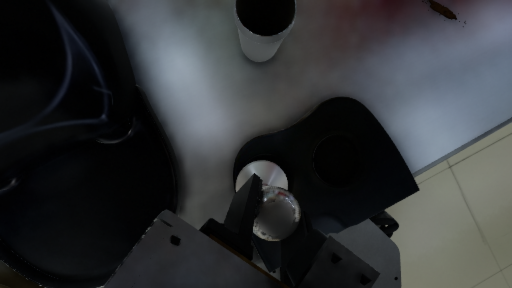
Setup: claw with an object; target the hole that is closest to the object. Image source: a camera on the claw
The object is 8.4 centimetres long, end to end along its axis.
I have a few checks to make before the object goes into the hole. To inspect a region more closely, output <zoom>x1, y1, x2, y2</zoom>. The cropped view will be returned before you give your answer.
<zoom>200, 120, 320, 240</zoom>
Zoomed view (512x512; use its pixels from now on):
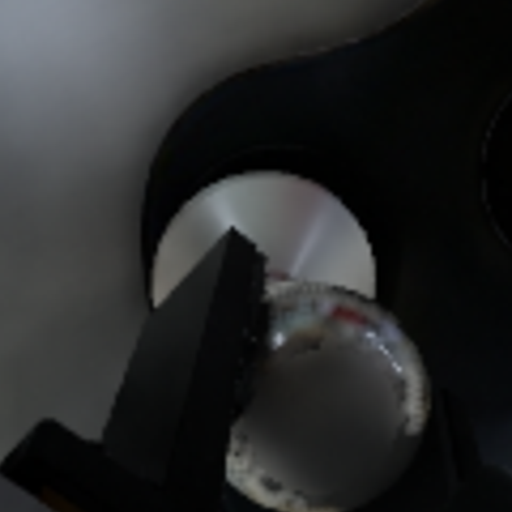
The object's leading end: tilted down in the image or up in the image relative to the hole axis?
Up
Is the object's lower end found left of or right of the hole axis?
Left
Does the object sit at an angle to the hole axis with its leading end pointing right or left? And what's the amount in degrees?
Left, 2°
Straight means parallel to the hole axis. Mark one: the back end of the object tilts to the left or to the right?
right
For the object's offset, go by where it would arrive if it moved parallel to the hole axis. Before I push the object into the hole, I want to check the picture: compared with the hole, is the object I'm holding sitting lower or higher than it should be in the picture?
lower
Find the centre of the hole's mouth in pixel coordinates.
(282, 264)
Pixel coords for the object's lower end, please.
(262, 279)
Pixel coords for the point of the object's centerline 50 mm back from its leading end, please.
(293, 351)
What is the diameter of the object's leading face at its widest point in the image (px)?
220 px
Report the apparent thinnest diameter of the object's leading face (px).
210 px
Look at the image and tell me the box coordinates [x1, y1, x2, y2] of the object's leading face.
[152, 171, 369, 384]
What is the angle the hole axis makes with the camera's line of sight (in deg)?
11°
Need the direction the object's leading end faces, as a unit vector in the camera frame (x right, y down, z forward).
[-0.11, -0.12, 0.99]
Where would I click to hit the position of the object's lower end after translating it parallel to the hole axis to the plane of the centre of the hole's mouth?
(259, 272)
